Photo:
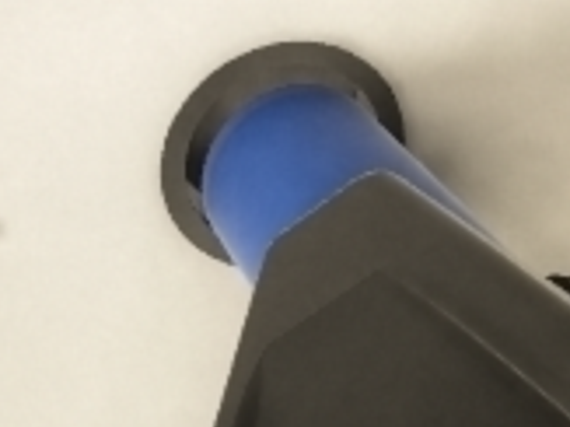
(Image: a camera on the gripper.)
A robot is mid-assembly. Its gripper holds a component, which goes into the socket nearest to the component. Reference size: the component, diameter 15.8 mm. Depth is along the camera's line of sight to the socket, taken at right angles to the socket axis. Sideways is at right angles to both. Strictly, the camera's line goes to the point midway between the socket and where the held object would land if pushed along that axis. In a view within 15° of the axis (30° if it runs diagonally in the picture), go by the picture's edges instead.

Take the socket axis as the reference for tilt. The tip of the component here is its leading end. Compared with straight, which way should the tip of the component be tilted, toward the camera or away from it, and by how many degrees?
Toward the camera, 3°
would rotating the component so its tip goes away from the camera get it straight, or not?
no
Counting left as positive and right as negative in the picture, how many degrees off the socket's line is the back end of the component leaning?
-5°
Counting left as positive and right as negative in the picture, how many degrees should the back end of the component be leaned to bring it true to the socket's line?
5°
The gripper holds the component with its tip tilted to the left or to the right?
The tip is tilted to the left.
